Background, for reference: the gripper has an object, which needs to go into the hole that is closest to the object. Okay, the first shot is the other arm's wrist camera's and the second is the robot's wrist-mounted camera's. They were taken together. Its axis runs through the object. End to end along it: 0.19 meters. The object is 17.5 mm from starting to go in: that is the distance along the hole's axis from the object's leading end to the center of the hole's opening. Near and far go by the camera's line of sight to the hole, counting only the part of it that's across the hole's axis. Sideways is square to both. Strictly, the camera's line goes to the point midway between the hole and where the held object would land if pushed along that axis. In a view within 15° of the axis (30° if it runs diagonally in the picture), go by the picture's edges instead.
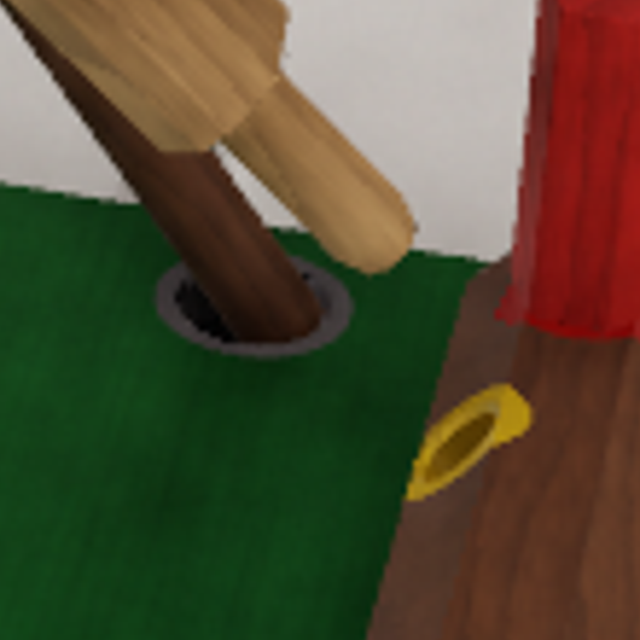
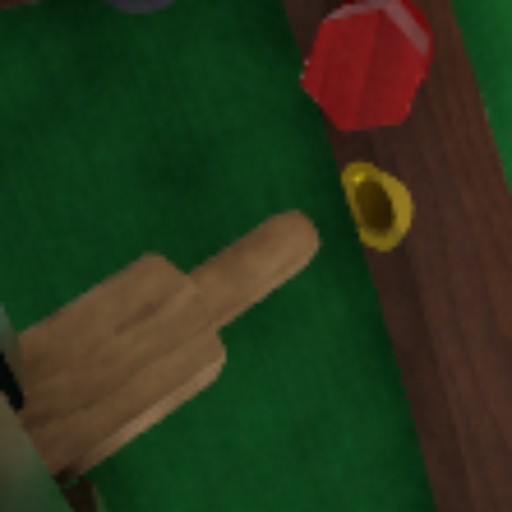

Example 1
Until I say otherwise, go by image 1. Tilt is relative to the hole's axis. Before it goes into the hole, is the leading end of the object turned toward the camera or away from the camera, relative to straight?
away
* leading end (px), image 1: [391, 249]
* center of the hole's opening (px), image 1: [456, 443]
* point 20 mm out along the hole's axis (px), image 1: [308, 287]
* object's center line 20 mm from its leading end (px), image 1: [243, 98]
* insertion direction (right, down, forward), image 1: [0.69, 0.66, 0.29]
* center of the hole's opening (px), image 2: [371, 206]
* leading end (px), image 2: [303, 230]
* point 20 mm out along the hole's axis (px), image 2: [268, 257]
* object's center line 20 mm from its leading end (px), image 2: [195, 307]
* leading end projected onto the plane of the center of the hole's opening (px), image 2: [395, 184]
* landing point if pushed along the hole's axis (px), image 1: [520, 386]
